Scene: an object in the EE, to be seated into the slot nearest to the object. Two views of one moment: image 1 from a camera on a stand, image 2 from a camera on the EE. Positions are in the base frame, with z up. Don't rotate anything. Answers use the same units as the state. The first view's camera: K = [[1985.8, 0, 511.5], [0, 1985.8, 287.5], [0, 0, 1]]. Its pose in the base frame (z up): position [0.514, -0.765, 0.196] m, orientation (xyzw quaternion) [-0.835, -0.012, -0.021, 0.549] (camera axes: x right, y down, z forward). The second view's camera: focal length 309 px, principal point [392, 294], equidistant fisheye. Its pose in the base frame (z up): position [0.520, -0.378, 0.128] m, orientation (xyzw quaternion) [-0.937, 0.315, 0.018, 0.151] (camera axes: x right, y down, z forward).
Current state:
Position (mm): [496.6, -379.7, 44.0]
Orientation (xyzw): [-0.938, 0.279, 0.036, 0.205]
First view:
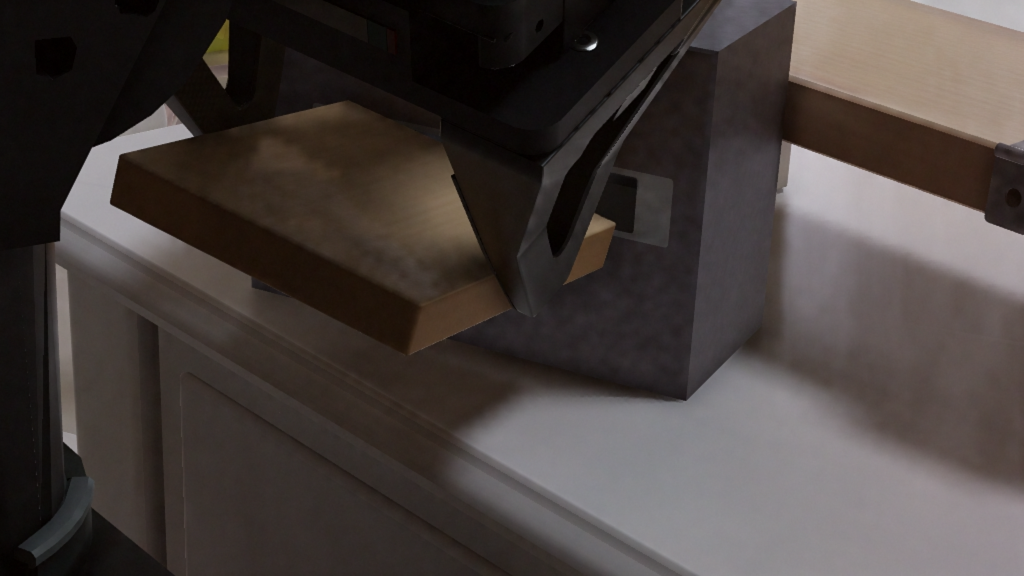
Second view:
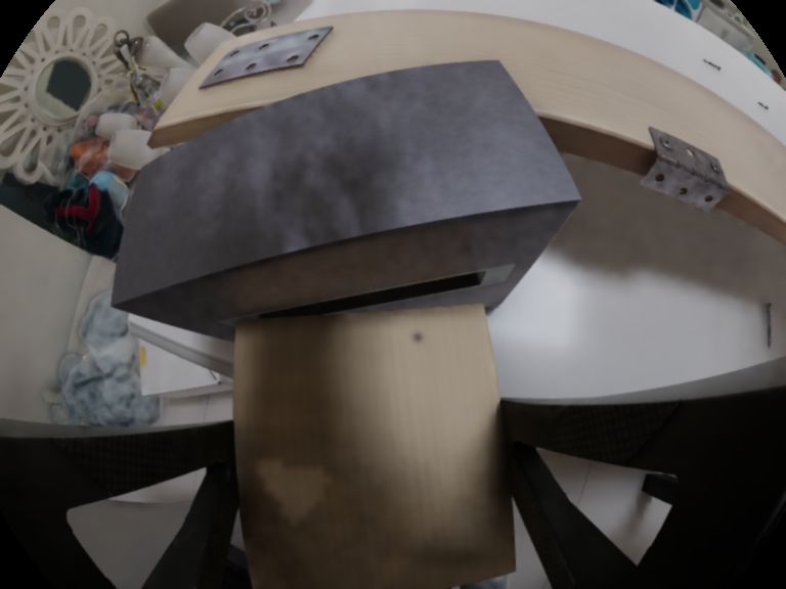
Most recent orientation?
[-0.938, 0.279, 0.036, 0.205]
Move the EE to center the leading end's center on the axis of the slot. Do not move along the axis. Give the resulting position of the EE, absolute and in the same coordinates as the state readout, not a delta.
[497.1, -380.0, 44.7]
